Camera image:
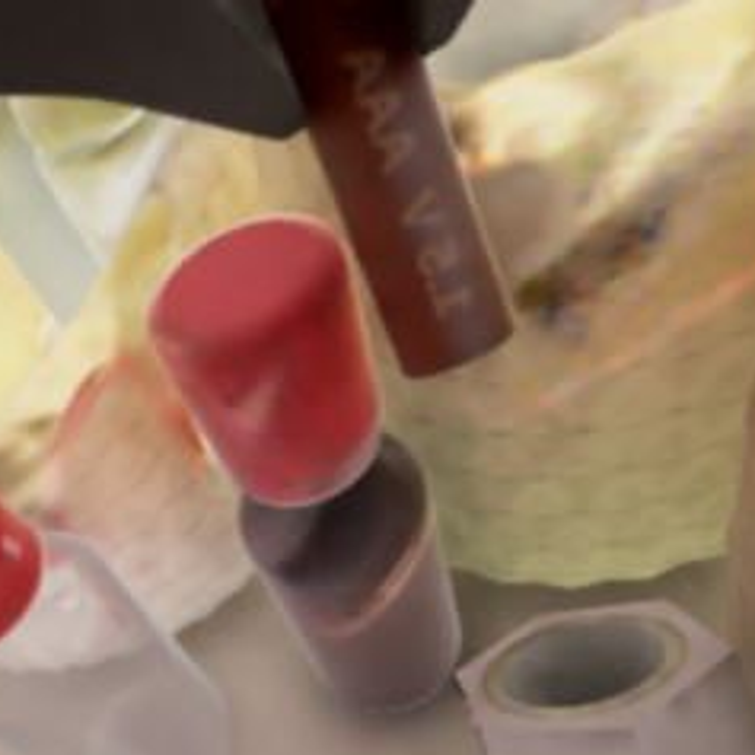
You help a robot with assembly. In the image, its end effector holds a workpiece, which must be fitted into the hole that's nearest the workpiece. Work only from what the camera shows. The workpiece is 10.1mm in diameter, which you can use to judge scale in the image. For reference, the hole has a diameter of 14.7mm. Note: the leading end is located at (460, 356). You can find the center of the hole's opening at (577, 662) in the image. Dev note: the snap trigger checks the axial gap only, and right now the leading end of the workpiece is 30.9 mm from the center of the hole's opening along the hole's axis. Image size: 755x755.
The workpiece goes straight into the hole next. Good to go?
No. Tilt the workpiece's back end 2° further from the camera, pivoting on its leading end. Move the workpiece 3 mm nearer to the camera. Then guide it straight in.
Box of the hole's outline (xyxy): [498, 622, 666, 708]
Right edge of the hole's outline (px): (664, 640)
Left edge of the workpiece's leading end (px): (405, 380)
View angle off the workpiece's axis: 80°
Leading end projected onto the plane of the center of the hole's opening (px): (569, 648)
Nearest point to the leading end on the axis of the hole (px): (464, 360)
